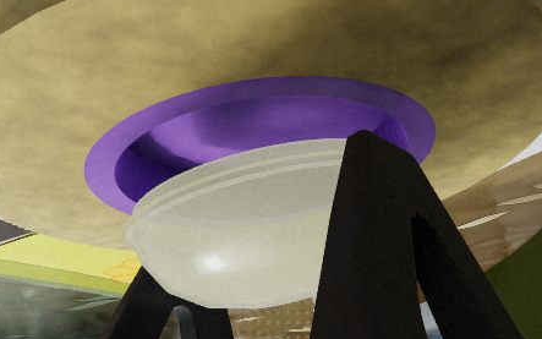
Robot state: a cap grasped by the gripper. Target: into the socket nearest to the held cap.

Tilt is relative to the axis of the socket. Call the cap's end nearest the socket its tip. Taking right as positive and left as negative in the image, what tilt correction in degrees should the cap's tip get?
5°
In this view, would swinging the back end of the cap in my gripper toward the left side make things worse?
No
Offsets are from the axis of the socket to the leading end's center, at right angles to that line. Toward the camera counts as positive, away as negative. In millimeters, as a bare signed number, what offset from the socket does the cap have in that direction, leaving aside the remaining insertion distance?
4.8
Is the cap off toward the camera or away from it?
toward
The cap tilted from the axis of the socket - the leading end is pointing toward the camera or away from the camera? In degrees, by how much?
toward, 4°
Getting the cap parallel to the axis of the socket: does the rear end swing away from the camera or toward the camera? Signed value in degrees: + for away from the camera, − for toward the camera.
-4
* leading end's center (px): (267, 195)
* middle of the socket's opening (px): (263, 171)
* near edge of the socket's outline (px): (254, 97)
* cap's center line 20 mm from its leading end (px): (289, 295)
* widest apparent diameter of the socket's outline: 294 px
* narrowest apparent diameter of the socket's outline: 119 px
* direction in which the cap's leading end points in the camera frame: [-0.21, -0.88, 0.43]
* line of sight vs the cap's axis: 74°
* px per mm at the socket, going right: 4.5
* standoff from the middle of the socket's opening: 7.4 mm
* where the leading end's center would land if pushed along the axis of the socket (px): (263, 162)
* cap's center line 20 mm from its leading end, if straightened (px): (280, 296)
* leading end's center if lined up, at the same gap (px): (267, 203)
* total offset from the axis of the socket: 4.8 mm
